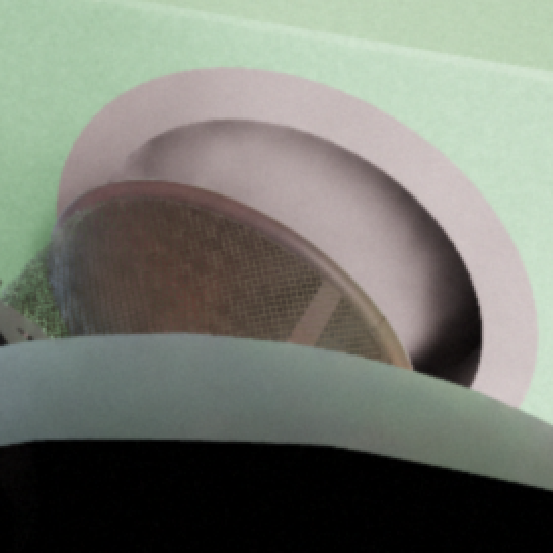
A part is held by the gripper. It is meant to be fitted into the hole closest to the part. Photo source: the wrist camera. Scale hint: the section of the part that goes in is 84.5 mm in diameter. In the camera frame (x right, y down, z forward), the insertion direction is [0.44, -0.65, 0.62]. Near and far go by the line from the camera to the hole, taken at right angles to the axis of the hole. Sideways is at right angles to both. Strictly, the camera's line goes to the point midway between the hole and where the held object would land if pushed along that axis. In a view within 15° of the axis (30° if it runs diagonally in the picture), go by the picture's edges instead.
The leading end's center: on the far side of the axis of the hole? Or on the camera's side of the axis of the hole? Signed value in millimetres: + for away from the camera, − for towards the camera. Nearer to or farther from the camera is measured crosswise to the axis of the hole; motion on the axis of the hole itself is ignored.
+3
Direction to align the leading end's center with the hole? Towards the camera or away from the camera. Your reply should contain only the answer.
Towards
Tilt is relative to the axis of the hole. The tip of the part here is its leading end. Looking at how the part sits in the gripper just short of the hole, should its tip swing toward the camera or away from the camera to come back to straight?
Its tip should swing 7° away from the camera.
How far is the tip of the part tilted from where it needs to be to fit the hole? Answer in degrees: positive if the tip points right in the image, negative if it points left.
+2°
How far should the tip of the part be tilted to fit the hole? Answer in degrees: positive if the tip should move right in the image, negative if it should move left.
-2°
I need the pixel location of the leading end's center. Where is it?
(225, 346)
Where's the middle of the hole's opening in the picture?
(274, 305)
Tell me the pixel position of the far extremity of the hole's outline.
(207, 407)
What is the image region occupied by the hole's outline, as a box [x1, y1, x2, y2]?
[96, 119, 481, 450]
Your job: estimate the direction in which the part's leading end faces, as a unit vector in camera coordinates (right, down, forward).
[0.50, -0.69, 0.52]
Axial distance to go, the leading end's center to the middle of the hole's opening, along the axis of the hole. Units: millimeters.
14 mm
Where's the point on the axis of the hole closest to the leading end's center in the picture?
(248, 347)
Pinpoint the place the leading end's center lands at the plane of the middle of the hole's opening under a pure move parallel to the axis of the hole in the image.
(253, 304)
